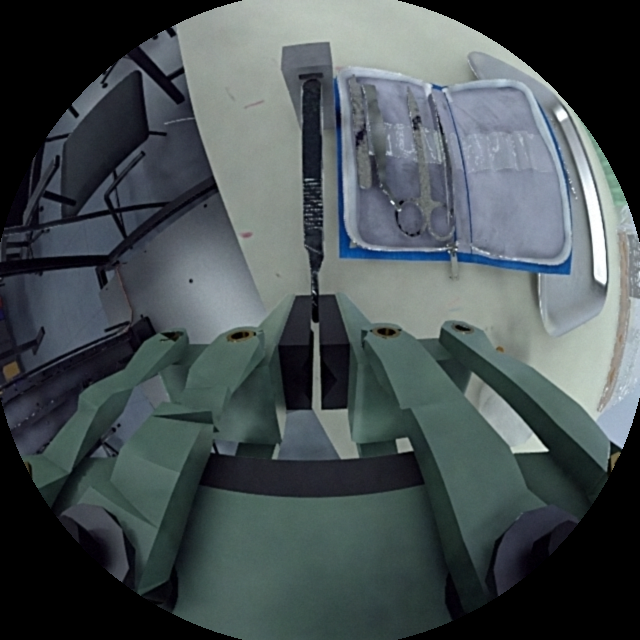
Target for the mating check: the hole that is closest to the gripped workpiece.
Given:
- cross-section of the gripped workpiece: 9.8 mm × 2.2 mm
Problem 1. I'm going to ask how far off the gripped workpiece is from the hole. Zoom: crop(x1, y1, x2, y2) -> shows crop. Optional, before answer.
crop(240, 50, 340, 150)
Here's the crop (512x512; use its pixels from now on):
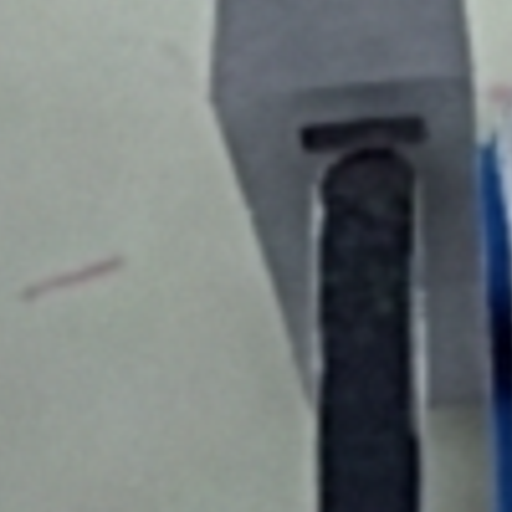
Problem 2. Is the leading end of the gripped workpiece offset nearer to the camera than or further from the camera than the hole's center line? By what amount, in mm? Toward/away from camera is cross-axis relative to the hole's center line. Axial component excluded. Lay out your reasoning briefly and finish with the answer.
Leading end at (365, 152), hole at (363, 133)
Gap along the axis ≈ 0.7 mm
Pushed straight in, it lands at (365, 149)
Its miss has a component of 15.5 px further from the camera
Scale that way ≈ 6.41 px/mm
Offset = 15.5 / 6.41 = 2.4 mm
=> further, 2.4 mm
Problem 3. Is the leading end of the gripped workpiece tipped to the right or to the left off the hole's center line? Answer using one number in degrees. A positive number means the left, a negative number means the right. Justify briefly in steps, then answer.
Leading end at (365, 152)
30 mm back along its center line: (369, 366)
If it were straight, that would be at (374, 355)
The difference has a component of 5.8 px to the left
At about 11.39 px/mm, that's 5.8 / 11.39 = 0.5 mm
Its back end leans asin(0.5 / 30) = 1° that way, so its leading end points to the right
=> -1
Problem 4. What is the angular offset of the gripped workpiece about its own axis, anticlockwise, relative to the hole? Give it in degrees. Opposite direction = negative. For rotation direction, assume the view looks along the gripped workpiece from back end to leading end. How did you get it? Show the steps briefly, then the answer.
Across its leading end, its midline runs from (330, 156) to (401, 149)
Matched to the hole, that would run from (330, 156) to (401, 150)
So it's rolled about 2° anticlockwise
=> 2
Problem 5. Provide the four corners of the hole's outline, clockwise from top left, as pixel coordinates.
(297, 126), (425, 114), (428, 142), (304, 154)
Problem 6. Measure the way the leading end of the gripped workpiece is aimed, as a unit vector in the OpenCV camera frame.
[-0.02, -0.96, -0.28]
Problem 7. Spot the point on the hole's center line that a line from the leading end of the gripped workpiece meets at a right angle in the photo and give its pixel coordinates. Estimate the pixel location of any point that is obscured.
(363, 137)
